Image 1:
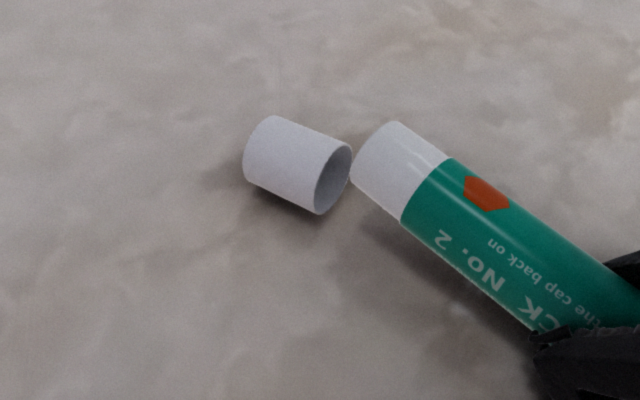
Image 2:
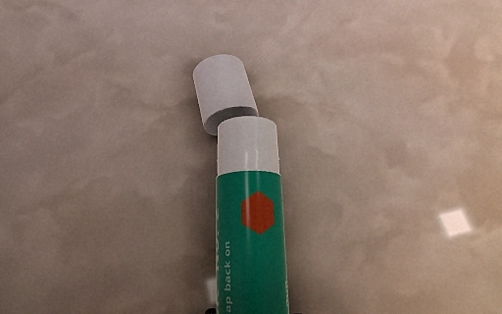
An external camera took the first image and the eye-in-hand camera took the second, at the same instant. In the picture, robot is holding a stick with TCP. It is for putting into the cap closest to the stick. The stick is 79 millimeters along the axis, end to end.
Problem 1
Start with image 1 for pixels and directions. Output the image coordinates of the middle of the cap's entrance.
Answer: (333, 179)
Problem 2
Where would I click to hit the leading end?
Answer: (374, 152)
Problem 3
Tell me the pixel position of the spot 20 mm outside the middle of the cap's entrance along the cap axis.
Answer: (404, 211)
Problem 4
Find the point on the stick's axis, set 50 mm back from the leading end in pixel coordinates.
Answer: (559, 292)
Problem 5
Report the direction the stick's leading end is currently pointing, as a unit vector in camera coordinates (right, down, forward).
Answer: [-0.71, -0.60, 0.38]
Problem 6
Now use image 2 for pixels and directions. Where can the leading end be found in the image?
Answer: (247, 127)
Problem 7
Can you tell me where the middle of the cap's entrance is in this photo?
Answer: (231, 121)
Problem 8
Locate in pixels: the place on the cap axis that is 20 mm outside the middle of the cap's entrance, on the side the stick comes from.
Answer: (245, 174)
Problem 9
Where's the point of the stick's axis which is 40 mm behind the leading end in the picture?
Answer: (251, 265)
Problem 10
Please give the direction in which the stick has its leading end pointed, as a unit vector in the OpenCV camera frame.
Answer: [-0.03, -0.96, 0.29]
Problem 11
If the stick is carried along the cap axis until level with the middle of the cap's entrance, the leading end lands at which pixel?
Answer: (239, 101)
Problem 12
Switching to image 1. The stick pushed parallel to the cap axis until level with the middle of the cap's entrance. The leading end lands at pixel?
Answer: (339, 137)
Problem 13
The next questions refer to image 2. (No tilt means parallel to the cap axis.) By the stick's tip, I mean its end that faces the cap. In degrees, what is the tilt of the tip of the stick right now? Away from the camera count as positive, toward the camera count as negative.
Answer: -6°
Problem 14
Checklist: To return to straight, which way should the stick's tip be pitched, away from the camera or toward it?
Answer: The tip should be pitched 6° away from the camera.
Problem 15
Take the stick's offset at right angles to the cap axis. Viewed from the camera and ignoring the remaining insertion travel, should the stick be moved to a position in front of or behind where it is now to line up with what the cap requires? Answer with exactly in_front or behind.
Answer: behind
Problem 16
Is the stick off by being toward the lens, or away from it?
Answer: Toward the lens, 11 mm.
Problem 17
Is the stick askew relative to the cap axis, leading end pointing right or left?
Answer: right
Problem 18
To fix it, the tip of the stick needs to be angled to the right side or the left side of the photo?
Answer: It needs to be angled to the left side.
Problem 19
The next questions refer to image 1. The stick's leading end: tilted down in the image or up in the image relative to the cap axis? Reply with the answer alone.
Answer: up
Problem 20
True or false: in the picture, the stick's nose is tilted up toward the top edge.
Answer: True
